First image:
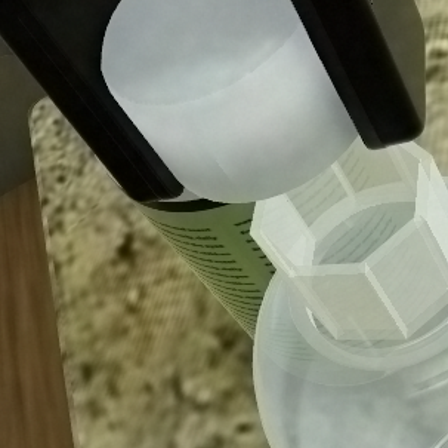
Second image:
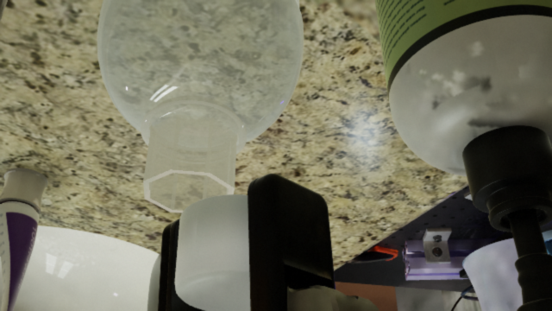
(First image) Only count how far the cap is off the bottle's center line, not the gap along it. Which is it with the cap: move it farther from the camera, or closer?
Move it closer to the camera, 12.9 mm.
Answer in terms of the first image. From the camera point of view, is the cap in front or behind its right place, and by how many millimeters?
Behind, 12.9 mm
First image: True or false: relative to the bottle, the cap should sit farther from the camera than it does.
False
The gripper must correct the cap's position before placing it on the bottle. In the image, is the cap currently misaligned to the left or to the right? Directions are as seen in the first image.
To the left
